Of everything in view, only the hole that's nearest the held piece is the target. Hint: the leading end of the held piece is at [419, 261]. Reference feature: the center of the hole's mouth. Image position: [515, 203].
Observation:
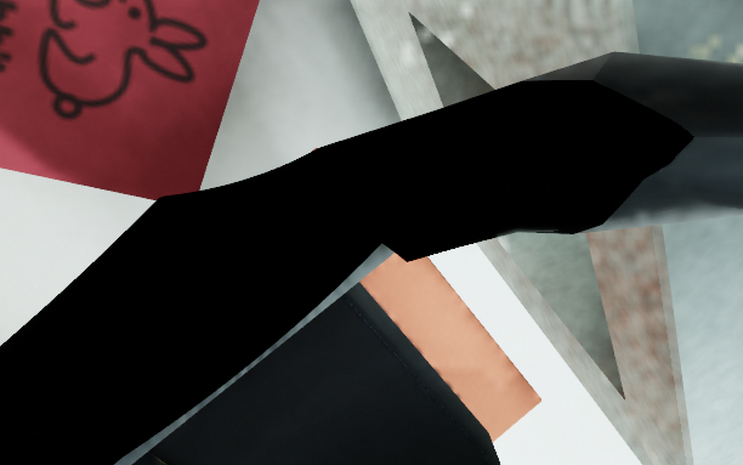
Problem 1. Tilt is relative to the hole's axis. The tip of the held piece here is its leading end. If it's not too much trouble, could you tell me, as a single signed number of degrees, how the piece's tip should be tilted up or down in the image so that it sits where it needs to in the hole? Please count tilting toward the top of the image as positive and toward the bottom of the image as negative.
-12°
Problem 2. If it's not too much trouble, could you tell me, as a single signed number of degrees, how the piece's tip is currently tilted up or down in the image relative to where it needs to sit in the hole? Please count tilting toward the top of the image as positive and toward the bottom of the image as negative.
+12°
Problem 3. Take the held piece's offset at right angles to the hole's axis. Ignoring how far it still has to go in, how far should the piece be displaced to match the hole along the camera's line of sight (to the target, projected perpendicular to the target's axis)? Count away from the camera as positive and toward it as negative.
-23.8 mm
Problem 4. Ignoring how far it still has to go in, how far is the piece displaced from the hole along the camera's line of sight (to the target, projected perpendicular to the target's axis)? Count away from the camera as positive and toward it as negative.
+23.8 mm
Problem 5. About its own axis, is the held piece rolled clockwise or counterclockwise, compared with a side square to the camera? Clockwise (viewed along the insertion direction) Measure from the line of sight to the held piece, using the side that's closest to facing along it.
clockwise
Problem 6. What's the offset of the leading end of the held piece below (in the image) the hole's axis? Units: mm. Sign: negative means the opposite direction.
0.9
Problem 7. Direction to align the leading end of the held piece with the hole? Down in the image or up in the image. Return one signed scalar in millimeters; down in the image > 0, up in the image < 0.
-0.9
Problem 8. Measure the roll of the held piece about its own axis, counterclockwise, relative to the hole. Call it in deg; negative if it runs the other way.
19
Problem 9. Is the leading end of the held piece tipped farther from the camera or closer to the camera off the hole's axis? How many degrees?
0°
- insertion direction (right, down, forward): [0.88, -0.48, -0.02]
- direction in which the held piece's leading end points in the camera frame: [0.76, -0.65, -0.01]
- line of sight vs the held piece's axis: 87°
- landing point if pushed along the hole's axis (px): [495, 220]
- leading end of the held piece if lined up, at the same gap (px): [423, 253]
